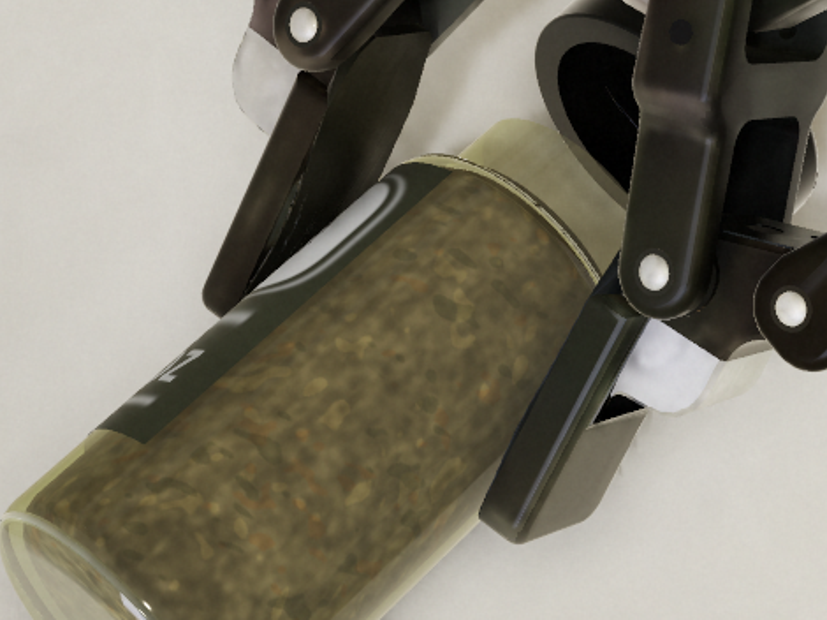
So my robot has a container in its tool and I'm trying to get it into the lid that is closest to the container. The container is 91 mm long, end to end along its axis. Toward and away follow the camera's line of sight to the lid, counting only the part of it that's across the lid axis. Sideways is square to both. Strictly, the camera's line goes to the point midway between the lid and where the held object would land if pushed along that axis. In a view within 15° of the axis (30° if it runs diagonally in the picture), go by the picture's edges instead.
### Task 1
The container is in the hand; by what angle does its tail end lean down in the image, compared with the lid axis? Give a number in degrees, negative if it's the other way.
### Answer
-1

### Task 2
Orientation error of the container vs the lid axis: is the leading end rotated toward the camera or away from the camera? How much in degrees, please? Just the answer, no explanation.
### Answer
Away, 1°

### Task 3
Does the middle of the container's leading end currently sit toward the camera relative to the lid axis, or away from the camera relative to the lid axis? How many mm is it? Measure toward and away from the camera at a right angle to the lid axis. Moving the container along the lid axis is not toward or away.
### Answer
Away, 1.5 mm

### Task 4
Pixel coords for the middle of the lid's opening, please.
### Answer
(648, 139)

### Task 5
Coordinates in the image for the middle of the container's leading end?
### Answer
(572, 216)

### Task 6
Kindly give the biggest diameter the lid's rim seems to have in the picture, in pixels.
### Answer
242 px

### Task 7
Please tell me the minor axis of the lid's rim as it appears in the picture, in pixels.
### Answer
113 px

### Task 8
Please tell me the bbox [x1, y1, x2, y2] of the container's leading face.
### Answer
[482, 118, 665, 312]

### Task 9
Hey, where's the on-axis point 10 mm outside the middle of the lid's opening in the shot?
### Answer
(603, 182)

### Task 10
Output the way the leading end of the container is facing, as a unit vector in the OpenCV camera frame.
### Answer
[0.66, -0.60, 0.45]

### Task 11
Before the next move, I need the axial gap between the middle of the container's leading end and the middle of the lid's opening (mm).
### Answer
16.6 mm

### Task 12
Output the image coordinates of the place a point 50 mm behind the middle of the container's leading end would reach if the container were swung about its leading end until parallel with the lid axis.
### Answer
(329, 448)

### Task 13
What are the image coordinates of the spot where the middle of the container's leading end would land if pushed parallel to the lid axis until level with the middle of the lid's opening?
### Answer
(647, 145)
